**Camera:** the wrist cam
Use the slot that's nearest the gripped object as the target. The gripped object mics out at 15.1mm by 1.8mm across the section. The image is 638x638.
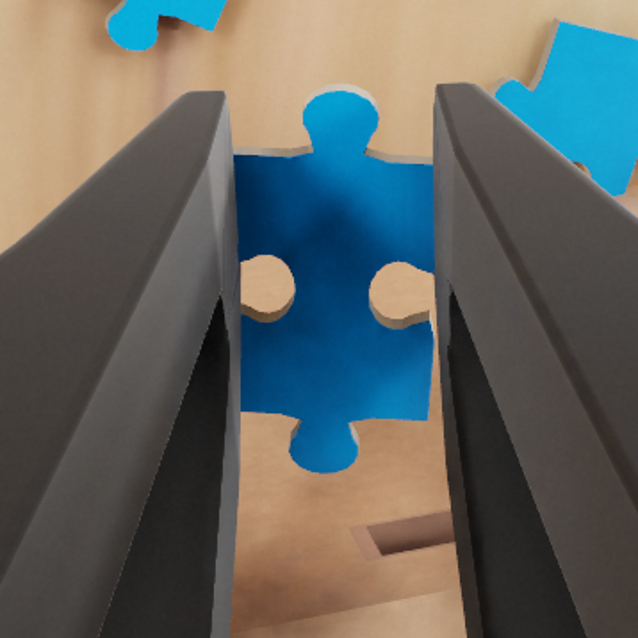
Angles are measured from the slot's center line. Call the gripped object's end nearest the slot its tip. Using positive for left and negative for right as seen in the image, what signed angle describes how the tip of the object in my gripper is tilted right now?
3°
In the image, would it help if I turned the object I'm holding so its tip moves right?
Yes
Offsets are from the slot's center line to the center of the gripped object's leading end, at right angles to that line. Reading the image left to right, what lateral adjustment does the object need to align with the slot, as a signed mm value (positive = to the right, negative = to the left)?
+12.1 mm
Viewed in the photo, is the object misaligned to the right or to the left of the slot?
Left
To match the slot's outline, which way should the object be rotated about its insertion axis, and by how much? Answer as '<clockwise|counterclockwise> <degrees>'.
counterclockwise 18
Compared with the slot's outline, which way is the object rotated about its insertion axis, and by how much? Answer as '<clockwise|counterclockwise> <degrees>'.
clockwise 18
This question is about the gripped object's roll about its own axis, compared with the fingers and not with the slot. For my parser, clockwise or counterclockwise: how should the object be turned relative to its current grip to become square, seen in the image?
counterclockwise
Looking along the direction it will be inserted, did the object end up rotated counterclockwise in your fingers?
No
